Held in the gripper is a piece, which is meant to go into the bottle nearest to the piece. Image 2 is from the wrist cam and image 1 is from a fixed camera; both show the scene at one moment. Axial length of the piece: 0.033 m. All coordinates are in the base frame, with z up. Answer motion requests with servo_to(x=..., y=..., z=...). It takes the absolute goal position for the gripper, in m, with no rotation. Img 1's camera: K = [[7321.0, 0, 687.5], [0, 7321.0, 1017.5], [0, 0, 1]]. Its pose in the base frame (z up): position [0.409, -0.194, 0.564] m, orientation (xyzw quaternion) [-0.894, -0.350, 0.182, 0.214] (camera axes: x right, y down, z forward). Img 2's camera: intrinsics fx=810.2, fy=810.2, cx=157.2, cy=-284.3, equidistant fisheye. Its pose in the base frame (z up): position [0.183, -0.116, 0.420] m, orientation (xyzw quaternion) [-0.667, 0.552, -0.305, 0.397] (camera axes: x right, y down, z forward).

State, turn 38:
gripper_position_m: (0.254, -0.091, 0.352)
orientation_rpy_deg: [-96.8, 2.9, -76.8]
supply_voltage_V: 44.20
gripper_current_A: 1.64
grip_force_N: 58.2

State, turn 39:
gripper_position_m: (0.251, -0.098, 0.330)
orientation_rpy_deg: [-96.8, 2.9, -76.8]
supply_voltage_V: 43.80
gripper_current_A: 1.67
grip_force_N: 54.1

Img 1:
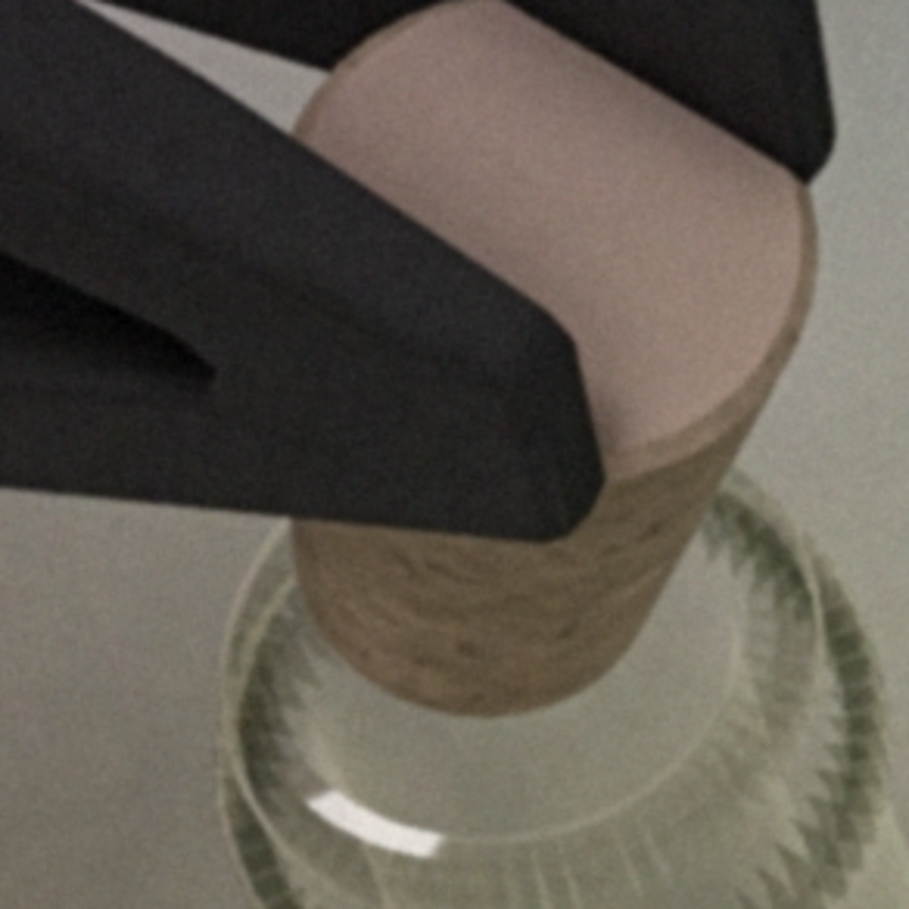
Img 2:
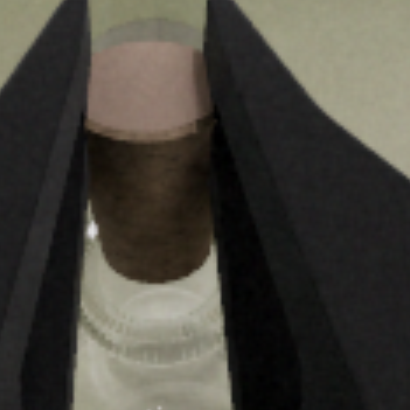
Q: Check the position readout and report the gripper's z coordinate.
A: 0.330
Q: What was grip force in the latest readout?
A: 54.1 N
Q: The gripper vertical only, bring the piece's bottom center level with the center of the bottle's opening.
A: servo_to(x=0.251, y=-0.098, z=0.324)
